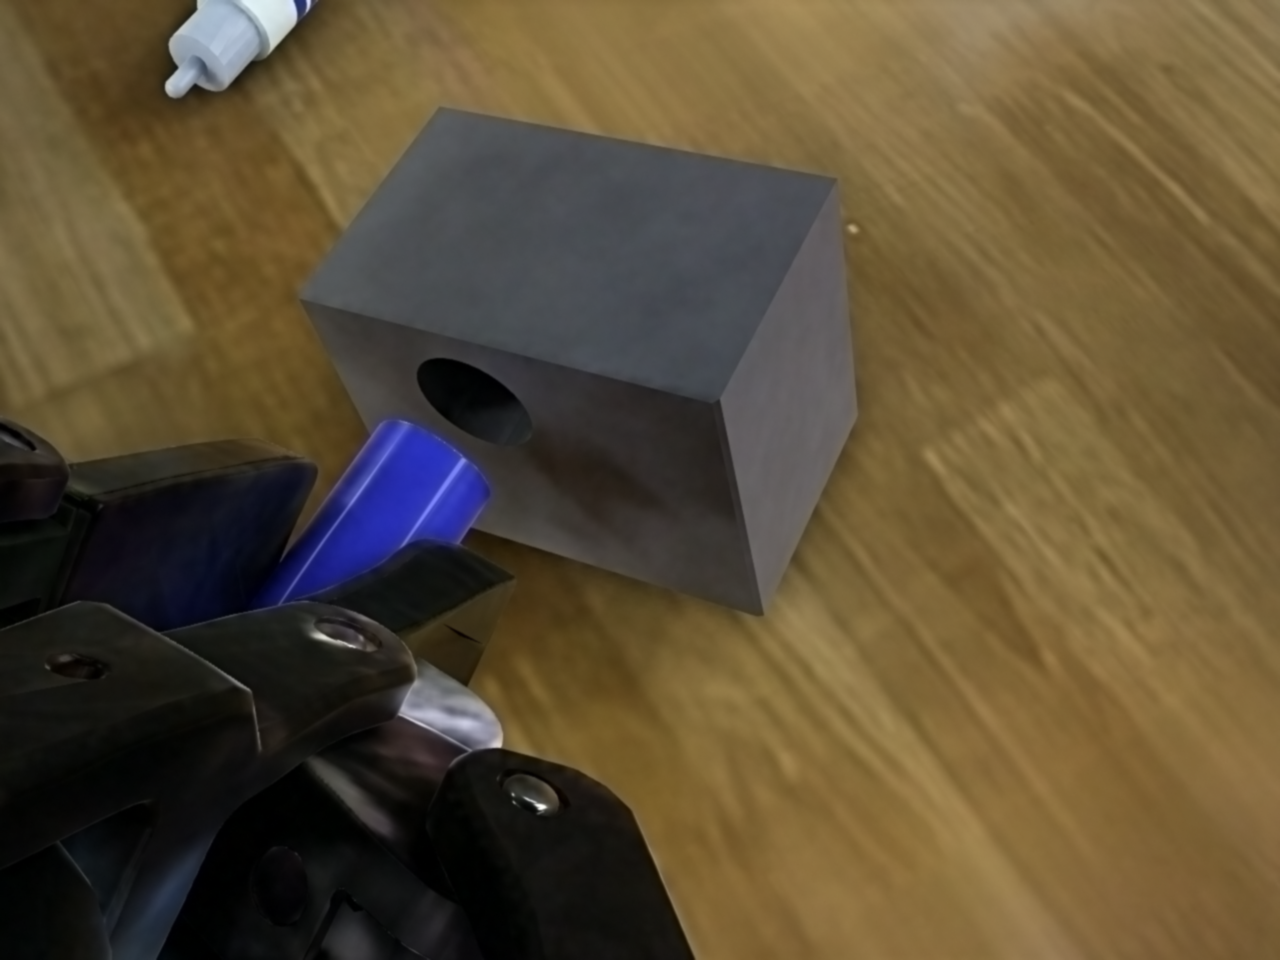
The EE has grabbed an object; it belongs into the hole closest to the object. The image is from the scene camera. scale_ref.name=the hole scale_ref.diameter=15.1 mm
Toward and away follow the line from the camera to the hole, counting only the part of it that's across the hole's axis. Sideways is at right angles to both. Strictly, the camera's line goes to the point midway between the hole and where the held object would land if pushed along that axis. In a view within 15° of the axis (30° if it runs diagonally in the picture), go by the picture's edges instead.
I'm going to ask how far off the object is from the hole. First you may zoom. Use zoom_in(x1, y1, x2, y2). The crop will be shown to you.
zoom_in(210, 230, 600, 620)
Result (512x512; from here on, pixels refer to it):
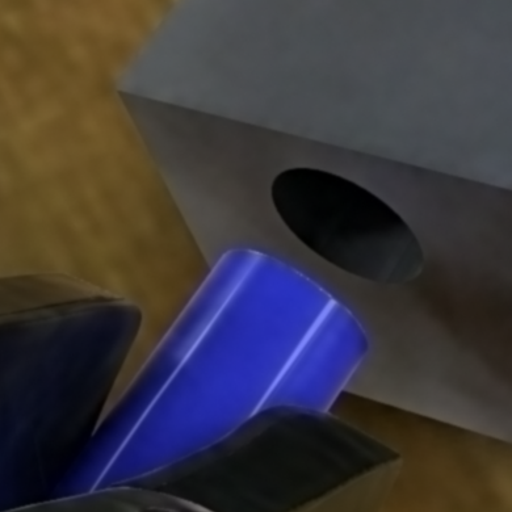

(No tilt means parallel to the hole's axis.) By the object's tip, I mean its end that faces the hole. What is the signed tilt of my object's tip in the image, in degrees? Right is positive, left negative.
2°

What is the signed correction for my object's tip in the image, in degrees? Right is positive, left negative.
-2°

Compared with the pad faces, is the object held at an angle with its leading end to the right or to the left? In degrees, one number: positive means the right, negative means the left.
0

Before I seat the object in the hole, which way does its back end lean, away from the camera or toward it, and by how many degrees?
Away from the camera, by 7 degrees.

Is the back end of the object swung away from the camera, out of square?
Yes

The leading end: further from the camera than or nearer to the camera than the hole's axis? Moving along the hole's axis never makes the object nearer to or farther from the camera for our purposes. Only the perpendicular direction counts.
Nearer

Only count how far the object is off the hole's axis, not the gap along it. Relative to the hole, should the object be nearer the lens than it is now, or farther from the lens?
Farther

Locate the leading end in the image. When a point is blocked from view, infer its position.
(296, 302)

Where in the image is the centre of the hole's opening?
(347, 227)

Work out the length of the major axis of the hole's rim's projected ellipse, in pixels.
173

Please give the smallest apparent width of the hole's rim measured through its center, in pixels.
80

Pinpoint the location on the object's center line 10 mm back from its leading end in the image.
(230, 397)

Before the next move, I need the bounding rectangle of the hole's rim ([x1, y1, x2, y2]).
[271, 168, 423, 283]

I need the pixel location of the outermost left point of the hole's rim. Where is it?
(273, 180)

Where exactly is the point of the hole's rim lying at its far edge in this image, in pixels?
(326, 259)

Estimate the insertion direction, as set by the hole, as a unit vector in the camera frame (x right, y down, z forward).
[0.42, -0.77, 0.48]

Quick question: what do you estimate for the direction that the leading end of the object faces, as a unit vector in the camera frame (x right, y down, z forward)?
[0.49, -0.78, 0.38]

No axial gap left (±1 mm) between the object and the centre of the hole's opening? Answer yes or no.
No

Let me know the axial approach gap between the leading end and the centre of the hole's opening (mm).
10.5

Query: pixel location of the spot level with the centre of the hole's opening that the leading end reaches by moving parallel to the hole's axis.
(355, 210)

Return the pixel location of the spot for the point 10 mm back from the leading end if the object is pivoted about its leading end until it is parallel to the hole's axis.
(236, 395)
